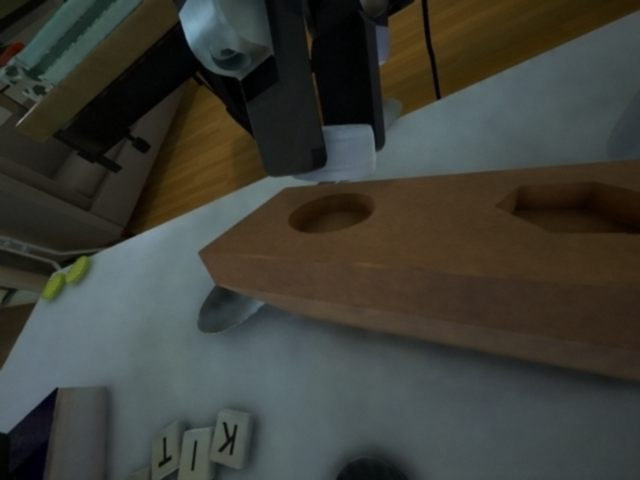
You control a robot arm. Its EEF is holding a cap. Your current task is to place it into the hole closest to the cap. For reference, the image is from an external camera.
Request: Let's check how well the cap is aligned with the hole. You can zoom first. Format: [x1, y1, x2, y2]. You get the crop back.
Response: [240, 50, 450, 260]
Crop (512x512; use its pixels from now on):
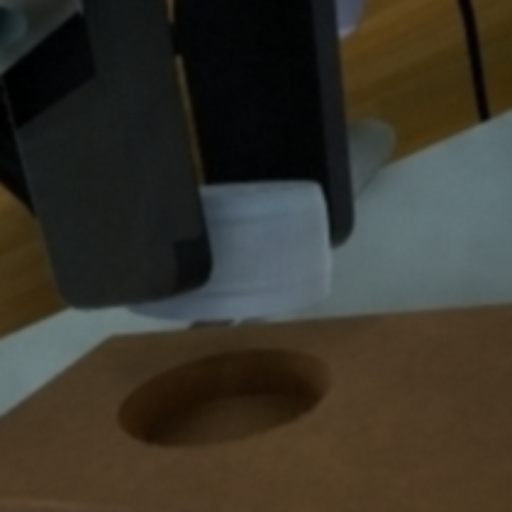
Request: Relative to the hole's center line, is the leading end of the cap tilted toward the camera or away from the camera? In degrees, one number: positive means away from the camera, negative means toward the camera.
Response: -2
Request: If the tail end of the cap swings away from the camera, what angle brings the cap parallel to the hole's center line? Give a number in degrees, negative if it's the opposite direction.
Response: -2
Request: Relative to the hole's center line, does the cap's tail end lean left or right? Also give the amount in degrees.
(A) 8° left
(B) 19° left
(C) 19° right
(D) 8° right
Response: D
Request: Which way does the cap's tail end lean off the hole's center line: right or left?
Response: right
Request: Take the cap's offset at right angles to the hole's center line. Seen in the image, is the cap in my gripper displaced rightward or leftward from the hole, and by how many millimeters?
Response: Rightward, 3.0 mm
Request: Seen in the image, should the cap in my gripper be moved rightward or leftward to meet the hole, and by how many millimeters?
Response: Leftward, 3.0 mm
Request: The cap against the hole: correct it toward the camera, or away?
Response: toward the camera
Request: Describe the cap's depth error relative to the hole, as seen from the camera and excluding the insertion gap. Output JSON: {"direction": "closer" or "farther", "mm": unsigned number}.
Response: {"direction": "farther", "mm": 5.5}
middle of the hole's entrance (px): (222, 391)
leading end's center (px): (224, 294)
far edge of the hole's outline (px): (216, 354)
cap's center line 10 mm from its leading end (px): (221, 215)
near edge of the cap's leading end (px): (232, 319)
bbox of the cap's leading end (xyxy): [123, 274, 329, 321]
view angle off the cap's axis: 78°
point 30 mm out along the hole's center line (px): (172, 152)
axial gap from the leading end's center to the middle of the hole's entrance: 11.6 mm
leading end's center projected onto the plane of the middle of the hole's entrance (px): (239, 372)
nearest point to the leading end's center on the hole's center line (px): (205, 309)
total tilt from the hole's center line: 8°
